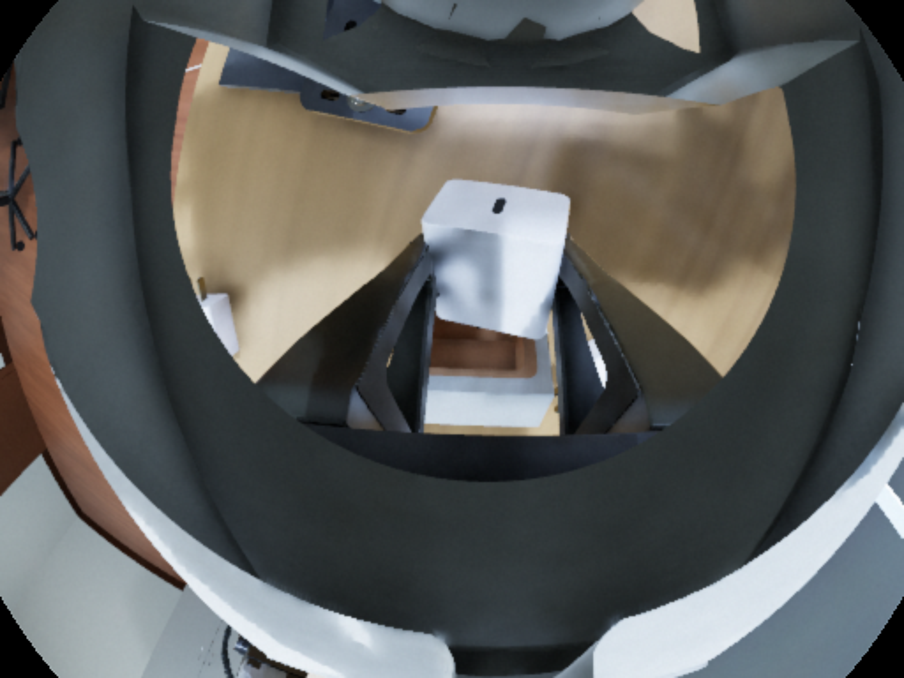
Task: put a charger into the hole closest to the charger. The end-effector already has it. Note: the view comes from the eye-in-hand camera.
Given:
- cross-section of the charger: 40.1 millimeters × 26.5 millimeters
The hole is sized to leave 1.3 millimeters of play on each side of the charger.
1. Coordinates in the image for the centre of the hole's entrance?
x=471, y=338
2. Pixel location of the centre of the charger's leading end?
x=495, y=328
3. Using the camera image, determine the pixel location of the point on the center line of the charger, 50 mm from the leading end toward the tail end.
x=498, y=228
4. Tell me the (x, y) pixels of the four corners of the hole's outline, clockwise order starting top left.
x=422, y=309, x=520, y=312, x=525, y=370, x=415, y=366
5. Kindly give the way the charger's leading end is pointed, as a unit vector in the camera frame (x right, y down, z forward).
[0.07, 0.58, 0.81]
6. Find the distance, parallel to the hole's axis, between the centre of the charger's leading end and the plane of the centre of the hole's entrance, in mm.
3.3 mm
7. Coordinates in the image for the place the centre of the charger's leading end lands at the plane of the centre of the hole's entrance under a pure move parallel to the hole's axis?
x=494, y=333
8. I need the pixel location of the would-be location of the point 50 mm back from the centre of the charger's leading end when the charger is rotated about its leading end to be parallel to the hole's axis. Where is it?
x=507, y=229
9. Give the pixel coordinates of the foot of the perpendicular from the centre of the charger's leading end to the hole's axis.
x=471, y=333
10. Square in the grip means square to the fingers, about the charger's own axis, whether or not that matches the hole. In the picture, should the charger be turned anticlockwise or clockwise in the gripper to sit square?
anticlockwise
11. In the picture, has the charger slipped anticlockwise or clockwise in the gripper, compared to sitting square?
clockwise
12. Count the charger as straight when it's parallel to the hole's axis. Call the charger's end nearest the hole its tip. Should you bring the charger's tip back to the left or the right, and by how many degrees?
The left, 3°
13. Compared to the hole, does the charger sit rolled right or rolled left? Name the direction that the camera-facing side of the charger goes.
left
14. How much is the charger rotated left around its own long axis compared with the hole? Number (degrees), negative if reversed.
15
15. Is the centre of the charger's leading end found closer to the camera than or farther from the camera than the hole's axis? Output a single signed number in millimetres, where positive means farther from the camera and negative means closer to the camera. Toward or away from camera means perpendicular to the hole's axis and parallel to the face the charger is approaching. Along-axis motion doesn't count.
3.5
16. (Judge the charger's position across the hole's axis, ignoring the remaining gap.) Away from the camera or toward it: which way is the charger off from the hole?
away
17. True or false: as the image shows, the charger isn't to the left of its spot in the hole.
True
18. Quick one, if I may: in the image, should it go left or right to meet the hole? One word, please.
left
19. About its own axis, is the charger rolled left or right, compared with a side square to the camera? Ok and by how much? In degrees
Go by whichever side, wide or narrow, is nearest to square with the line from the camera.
left, 12°
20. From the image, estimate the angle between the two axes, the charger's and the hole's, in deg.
3°
